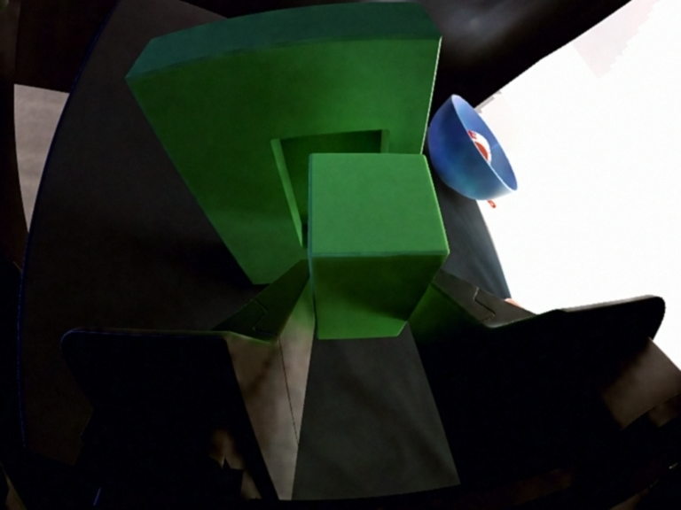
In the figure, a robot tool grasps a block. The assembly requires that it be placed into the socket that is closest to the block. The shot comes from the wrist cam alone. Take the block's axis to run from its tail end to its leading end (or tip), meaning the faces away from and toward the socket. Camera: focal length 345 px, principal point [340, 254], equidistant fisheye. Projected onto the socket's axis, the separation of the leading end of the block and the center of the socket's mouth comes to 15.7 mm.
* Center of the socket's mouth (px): [336, 201]
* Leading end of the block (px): [359, 222]
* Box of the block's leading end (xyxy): [309, 152, 425, 267]
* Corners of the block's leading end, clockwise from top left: [309, 152], [425, 153], [389, 265], [316, 267]
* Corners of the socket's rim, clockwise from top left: [269, 139], [390, 129], [379, 242], [302, 248]
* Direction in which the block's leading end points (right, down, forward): [-0.04, -0.87, 0.49]
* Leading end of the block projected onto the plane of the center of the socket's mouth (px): [354, 183]
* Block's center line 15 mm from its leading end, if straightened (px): [364, 265]
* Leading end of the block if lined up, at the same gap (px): [339, 238]

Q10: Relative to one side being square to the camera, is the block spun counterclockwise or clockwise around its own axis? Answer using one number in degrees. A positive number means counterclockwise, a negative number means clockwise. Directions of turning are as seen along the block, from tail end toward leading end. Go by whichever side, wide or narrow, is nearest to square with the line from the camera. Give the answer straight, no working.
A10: -7.3

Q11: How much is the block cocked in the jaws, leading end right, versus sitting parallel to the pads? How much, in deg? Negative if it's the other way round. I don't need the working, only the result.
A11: +0.4

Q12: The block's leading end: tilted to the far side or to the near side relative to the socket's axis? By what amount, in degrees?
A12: Far side, 2.0°

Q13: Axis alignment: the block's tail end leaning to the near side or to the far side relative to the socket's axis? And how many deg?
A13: Near side, 2.0°

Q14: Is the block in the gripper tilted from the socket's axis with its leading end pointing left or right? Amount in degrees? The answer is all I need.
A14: Right, 1.3°

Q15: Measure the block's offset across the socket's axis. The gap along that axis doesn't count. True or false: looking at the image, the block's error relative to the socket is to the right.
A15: True

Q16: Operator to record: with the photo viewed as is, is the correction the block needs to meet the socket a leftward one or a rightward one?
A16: Leftward

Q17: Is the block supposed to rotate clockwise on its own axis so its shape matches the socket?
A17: No

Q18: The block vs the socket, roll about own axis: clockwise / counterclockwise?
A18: Clockwise

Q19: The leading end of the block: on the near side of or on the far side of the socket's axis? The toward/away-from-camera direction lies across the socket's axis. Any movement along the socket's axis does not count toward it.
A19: Near side

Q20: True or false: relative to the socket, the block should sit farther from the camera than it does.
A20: True
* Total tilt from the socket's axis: 2.4°
